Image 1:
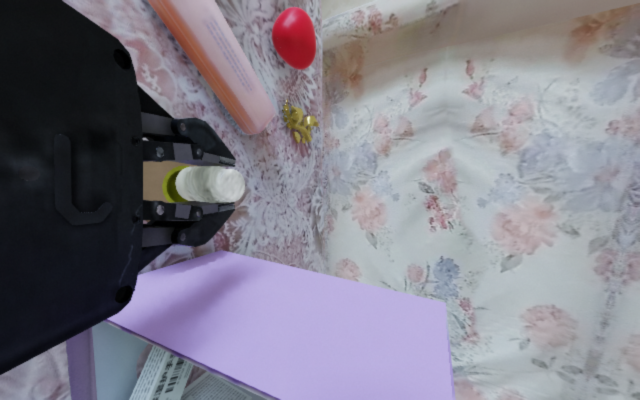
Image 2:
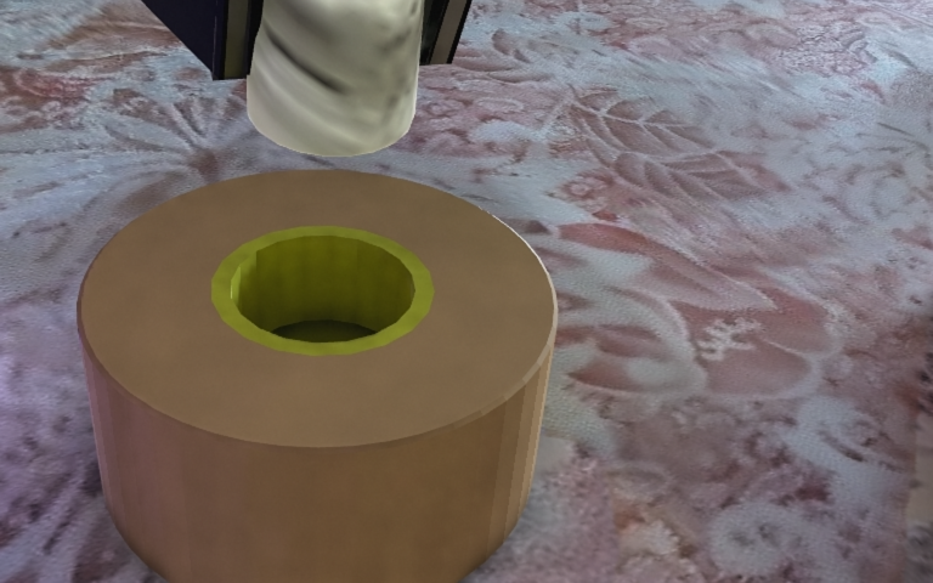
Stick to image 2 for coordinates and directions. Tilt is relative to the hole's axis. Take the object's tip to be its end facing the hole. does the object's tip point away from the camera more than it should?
yes

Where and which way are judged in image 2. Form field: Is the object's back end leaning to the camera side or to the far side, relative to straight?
The back end leans 2° to the camera side.

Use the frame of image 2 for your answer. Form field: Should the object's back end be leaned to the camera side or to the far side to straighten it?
The back end should be leaned 2° to the far side.

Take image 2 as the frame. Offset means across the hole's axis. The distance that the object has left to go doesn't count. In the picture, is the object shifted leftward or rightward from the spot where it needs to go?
It's shifted rightward.

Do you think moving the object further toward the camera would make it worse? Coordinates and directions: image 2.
No

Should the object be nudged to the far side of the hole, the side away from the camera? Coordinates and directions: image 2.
No

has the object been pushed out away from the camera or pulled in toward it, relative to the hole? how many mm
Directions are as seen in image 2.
pushed out away from the camera, 9.8 mm
